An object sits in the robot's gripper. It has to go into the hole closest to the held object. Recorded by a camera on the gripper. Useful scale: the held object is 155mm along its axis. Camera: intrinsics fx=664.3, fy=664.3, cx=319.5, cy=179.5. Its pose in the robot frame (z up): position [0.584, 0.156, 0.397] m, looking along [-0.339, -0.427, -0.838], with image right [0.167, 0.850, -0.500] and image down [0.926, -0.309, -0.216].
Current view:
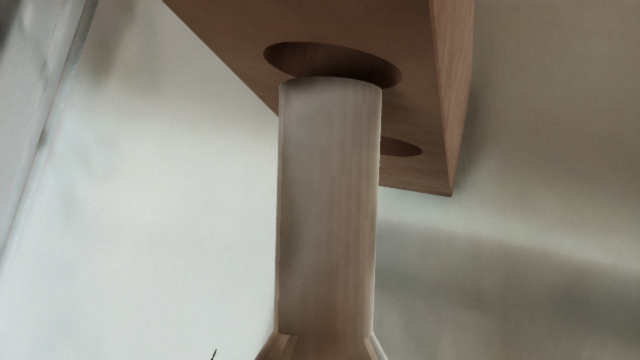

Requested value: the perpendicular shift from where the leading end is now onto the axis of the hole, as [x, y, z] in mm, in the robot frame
[0.3, 0.6, 1.7]

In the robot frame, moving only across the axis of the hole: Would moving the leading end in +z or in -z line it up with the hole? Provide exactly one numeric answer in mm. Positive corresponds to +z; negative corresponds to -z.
1.7

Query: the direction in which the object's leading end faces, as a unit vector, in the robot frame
[-0.95, 0.31, 0.07]

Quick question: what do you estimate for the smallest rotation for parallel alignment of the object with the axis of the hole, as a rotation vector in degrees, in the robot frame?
[-2, -4, -6]

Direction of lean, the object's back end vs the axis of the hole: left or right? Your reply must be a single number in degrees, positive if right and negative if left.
7

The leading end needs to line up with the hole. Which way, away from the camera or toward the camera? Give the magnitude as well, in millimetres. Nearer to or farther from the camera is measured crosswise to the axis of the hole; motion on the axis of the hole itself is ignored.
toward, 1.8 mm
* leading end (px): [330, 87]
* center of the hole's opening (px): [332, 67]
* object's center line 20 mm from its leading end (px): [322, 208]
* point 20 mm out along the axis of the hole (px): [308, 187]
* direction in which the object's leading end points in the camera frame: [0.07, -0.99, 0.13]
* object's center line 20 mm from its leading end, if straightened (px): [307, 206]
